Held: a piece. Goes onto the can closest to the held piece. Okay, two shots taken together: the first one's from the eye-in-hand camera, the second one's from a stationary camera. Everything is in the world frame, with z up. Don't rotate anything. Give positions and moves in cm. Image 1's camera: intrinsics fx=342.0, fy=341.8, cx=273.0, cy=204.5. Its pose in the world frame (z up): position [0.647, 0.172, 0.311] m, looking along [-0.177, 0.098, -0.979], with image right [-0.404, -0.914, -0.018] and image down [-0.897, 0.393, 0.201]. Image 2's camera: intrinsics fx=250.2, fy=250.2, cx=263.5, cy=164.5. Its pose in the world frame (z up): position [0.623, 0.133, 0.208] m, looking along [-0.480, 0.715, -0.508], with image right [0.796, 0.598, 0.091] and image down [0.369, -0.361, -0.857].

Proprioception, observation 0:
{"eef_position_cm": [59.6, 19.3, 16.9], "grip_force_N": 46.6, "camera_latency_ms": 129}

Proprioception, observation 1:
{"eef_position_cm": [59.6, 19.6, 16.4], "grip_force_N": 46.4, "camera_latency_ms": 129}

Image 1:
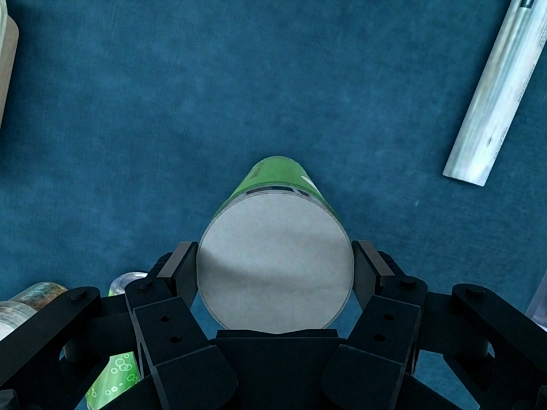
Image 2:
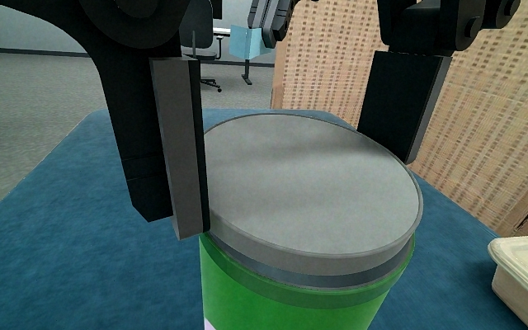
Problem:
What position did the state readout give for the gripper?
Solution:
[59.6, 19.6, 16.4]

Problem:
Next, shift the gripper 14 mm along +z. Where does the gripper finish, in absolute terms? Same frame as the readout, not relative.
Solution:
[59.6, 19.6, 17.8]

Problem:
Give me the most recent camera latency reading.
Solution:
129 ms

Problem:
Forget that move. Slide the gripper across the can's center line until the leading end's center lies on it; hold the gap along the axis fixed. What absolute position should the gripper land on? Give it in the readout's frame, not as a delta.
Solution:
[59.9, 19.4, 16.4]
